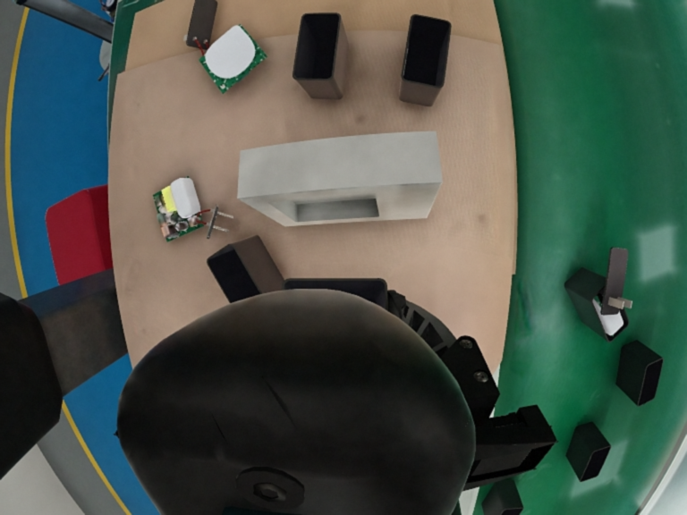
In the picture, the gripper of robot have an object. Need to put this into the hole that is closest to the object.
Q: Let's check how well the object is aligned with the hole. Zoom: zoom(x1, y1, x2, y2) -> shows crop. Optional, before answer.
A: zoom(170, 150, 390, 370)
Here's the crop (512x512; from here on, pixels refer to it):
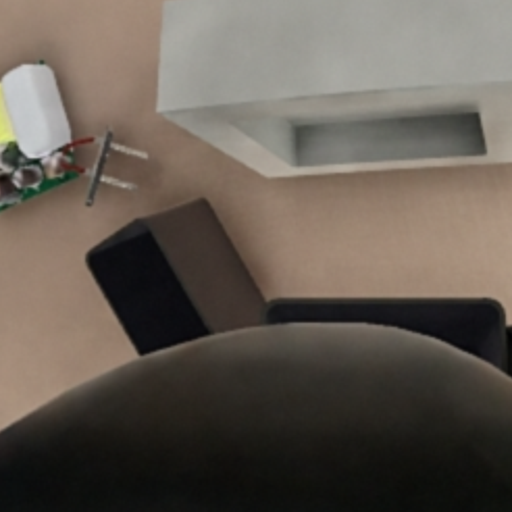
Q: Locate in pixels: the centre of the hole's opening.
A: (370, 139)
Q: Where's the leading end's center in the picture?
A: (385, 322)
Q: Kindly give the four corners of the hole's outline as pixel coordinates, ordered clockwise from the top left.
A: (227, 121), (477, 101), (487, 155), (293, 167)
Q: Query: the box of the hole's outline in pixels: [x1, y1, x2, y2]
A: [227, 101, 487, 167]
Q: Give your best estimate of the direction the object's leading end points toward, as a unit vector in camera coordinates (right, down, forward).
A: [0.00, -0.95, 0.32]
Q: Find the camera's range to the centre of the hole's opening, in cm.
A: 20.2 cm
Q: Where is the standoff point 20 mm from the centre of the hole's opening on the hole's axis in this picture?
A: (372, 212)
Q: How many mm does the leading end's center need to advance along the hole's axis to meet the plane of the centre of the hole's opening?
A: 48.9 mm
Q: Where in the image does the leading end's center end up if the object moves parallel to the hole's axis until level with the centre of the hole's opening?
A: (380, 134)
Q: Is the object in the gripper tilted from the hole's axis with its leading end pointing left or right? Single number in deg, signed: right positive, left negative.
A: 2
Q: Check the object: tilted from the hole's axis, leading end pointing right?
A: Yes
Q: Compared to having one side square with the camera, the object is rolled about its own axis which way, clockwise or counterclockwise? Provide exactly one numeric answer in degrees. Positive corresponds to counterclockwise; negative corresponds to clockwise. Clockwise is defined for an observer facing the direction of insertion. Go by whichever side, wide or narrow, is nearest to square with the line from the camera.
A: 2
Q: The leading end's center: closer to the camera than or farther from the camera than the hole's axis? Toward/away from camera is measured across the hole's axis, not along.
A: Closer
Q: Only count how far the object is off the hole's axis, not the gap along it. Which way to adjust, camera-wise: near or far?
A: Far.
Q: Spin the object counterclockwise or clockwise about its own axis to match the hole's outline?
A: Counterclockwise
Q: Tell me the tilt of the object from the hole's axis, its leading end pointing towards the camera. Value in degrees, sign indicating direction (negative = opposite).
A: -12
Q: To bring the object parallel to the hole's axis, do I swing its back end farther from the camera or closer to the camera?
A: Farther
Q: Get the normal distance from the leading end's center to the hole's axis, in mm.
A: 5.1 mm
